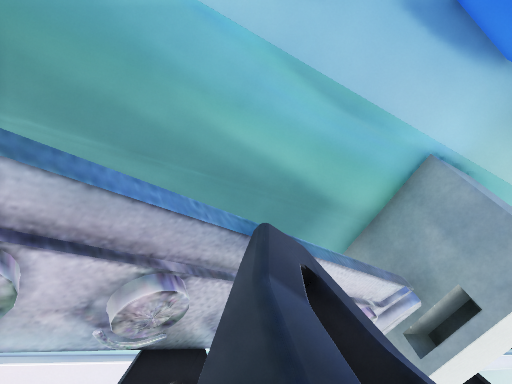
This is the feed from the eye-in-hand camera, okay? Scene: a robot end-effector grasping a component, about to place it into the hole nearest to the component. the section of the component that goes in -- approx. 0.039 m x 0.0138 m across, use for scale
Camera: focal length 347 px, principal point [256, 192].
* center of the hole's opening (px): [439, 322]
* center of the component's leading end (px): [382, 316]
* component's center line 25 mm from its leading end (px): [359, 313]
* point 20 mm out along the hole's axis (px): [416, 320]
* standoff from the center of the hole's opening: 29.8 mm
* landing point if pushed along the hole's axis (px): [418, 319]
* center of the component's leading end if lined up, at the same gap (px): [403, 319]
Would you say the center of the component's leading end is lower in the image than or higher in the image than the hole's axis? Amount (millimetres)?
0.6 mm higher
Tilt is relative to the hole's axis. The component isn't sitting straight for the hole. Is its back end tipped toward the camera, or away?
Toward
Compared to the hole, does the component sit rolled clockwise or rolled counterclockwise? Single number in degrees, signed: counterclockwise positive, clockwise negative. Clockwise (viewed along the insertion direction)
0.9
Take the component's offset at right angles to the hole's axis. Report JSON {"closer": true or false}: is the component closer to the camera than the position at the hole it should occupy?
{"closer": false}
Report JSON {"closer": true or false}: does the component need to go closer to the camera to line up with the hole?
{"closer": true}
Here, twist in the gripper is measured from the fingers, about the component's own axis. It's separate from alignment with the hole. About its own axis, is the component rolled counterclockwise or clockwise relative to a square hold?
counterclockwise
